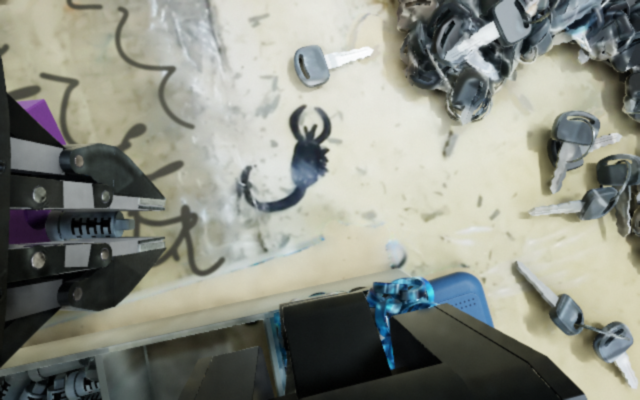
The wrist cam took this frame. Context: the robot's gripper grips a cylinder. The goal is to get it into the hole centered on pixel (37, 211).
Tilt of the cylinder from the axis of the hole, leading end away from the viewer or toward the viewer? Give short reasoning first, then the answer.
Leading end at [54, 225]
30 mm back along its center line: [129, 224]
If it were straight, that would be at [126, 216]
The difference has a component of 2.7 px away from the viewer
At about 1.04 px/mm, that's 2.7 / 1.04 = 2.6 mm
Its rear end leans asin(2.6 / 30) = 5° that way, so its leading end points toward the viewer
So: Toward
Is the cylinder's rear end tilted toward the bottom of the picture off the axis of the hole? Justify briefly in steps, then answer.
Leading end at [54, 225]
30 mm back along its center line: [129, 224]
If it were straight, that would be at [126, 216]
The difference has a component of 8.1 px toward the bottom of the picture
At about 2.26 px/mm, that's 8.1 / 2.26 = 3.6 mm
Its rear end leans asin(3.6 / 30) = 7° that way, so its leading end points toward the top of the picture
So: Yes
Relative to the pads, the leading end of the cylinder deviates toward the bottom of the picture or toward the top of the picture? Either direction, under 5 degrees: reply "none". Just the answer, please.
none
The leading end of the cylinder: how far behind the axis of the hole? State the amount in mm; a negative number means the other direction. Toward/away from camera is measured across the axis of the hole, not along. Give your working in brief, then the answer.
Leading end at [54, 225], hole at [37, 211]
Gap along the axis ≈ 16.4 mm
Pushed straight in, it lands at [14, 230]
Its miss has a component of 25.3 px toward the viewer
Scale that way ≈ 1.64 px/mm
Offset = 25.3 / 1.64 = 15.4 mm
So: -15.4
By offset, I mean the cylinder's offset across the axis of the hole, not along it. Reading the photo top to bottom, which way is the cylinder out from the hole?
Toward the bottom
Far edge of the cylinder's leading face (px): [63, 223]
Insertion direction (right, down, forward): [-0.99, 0.12, -0.08]
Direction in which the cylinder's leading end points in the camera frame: [-0.99, 0.00, -0.17]
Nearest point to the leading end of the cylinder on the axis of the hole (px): [73, 207]
